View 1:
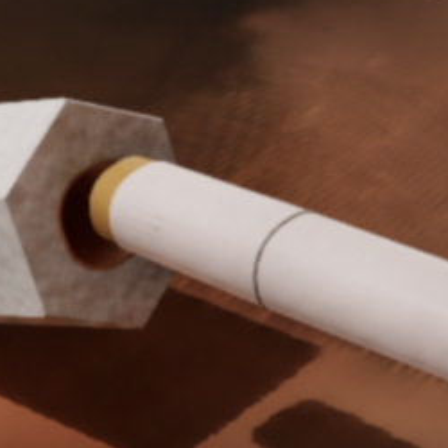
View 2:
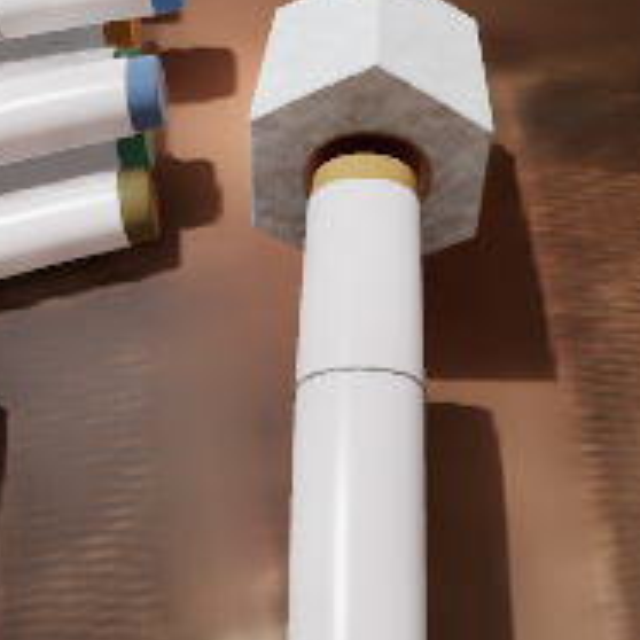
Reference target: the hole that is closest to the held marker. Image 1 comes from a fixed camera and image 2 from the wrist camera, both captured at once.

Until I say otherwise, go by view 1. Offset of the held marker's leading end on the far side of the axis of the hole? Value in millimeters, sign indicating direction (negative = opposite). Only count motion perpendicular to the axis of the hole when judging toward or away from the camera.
-2
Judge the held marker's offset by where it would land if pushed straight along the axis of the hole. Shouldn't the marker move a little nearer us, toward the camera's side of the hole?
No
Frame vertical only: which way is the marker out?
Toward the top
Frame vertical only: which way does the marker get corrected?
Toward the bottom
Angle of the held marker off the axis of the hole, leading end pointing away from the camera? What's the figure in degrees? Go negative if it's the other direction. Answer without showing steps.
-8
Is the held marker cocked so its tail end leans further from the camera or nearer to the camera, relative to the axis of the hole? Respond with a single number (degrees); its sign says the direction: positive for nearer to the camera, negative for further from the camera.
-8
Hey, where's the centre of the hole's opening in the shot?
(105, 215)
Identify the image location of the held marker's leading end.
(119, 195)
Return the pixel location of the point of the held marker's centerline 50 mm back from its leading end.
(363, 288)
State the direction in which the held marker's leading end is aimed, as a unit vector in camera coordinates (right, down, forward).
[-0.77, -0.29, 0.57]
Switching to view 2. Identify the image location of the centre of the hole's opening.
(367, 178)
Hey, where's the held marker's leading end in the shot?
(364, 178)
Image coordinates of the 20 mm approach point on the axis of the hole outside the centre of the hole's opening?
(364, 253)
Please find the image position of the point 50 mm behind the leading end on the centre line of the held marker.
(358, 494)
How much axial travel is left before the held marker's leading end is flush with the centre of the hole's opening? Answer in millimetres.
6 mm
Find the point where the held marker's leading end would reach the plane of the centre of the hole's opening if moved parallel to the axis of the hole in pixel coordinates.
(365, 159)
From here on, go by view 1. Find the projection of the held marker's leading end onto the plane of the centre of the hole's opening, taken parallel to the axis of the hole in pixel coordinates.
(96, 196)
